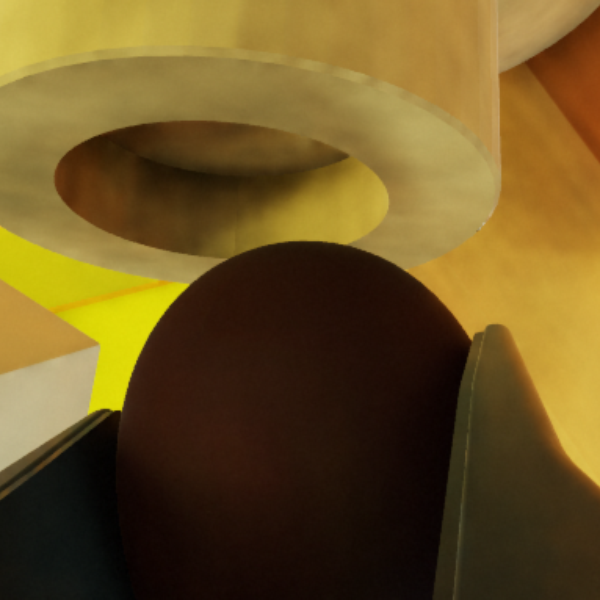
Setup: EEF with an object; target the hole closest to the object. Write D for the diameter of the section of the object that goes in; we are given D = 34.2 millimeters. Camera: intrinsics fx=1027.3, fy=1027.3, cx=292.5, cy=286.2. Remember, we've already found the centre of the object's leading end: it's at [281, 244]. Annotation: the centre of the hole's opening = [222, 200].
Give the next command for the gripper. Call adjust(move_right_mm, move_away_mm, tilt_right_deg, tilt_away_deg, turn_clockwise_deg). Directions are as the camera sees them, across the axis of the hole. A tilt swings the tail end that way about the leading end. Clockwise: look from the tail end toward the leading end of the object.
adjust(-6.6, 5.9, -12, -12, 0)
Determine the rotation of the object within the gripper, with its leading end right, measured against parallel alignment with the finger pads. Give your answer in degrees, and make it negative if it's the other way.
3.2
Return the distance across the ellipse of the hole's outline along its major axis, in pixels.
334
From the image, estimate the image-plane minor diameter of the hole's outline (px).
136
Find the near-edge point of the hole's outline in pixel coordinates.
[222, 121]
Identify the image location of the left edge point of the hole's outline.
[55, 188]
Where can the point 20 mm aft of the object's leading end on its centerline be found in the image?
[309, 437]
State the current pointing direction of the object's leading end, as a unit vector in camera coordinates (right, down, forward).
[-0.14, -0.98, 0.11]
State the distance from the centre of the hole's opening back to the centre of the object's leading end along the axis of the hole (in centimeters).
0.70
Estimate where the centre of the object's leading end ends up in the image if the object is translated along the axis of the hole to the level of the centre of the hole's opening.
[285, 182]
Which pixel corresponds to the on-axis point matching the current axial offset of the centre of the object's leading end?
[218, 259]
